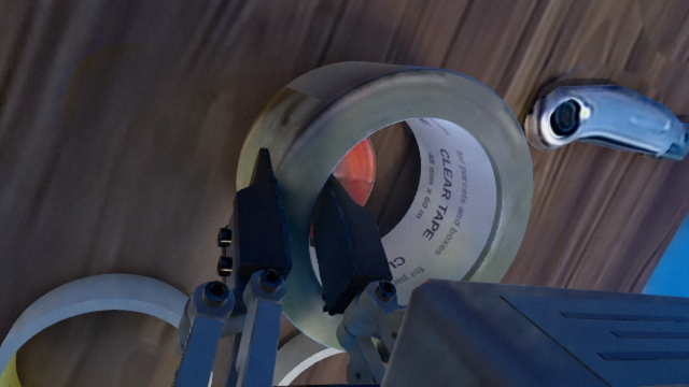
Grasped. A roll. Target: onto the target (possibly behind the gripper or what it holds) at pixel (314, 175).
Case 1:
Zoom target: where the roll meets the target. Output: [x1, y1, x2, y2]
[190, 20, 490, 320]
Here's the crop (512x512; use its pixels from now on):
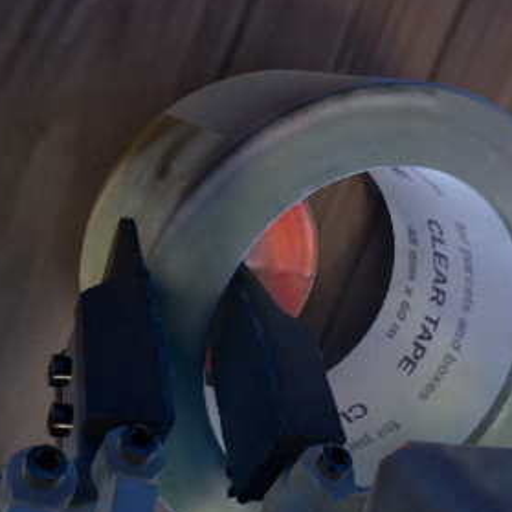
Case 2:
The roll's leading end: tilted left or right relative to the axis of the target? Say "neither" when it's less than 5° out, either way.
neither
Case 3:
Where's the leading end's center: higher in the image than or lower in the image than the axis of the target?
lower
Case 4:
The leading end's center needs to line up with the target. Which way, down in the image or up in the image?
up
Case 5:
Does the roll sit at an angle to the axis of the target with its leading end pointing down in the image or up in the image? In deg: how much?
up, 1°
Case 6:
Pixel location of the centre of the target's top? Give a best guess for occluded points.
[213, 264]
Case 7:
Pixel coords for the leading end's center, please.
[275, 270]
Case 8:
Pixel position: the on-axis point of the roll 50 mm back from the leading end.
[352, 328]
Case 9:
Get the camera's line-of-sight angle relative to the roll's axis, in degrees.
28°
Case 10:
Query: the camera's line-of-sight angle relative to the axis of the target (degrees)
23°
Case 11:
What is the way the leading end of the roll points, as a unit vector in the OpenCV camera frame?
[-0.36, -0.31, 0.88]
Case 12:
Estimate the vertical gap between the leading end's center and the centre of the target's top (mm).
2.6 mm
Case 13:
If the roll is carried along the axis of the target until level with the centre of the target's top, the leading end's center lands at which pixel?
[272, 268]
